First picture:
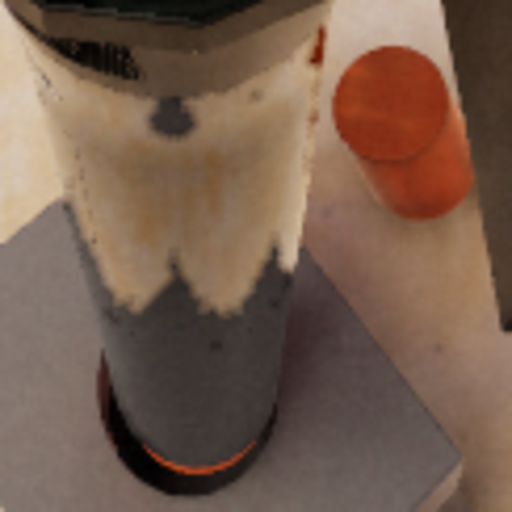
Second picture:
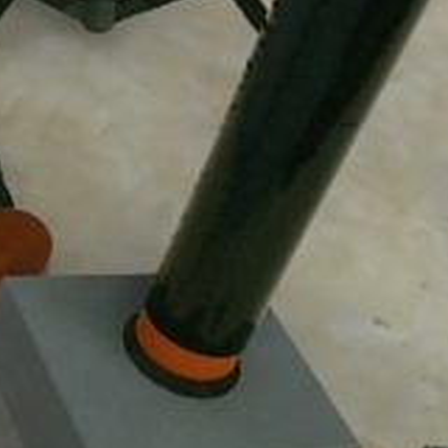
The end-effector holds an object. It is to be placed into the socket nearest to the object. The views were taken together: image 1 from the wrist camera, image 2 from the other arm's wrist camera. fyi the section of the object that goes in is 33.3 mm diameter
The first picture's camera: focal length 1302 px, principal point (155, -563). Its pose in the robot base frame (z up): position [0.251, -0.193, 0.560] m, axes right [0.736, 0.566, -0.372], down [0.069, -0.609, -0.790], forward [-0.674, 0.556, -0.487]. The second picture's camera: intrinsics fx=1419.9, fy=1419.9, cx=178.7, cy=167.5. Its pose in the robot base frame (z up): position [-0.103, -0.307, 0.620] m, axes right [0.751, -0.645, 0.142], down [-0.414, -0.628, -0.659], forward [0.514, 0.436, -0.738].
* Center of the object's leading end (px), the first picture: (196, 378)
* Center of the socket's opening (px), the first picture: (188, 380)
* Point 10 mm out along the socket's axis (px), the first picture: (183, 367)
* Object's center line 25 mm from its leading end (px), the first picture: (193, 341)
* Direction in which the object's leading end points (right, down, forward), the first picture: [0.04, 0.75, 0.66]
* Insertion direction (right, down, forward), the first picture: [0.10, 0.74, 0.66]
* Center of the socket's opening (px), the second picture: (182, 352)
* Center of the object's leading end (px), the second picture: (184, 345)
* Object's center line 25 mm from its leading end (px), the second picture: (215, 280)
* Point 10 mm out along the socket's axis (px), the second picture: (194, 328)
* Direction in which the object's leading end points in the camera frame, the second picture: [-0.36, 0.81, 0.47]
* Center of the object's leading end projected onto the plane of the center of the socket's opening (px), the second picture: (182, 348)
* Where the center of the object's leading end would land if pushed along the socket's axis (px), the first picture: (196, 380)
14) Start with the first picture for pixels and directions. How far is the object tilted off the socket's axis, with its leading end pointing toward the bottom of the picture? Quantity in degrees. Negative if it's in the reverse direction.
1
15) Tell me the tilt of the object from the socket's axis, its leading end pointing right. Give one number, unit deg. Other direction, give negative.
-4
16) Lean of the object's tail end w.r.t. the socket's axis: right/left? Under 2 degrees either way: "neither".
Right
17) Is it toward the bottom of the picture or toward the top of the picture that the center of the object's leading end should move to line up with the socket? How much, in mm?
0.1 mm down
